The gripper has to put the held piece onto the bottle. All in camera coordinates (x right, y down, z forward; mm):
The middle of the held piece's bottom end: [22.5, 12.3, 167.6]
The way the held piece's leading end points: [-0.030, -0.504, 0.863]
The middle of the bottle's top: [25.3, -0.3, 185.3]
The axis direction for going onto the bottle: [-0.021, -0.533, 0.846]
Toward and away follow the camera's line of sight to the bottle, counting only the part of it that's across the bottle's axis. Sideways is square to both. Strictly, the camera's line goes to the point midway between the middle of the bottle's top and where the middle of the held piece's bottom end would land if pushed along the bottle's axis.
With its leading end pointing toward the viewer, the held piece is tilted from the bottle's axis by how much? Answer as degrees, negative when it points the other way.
-2
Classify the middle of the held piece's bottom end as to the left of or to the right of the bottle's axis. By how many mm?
3.5 mm left
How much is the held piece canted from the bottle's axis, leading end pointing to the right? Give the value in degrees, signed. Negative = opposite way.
-1
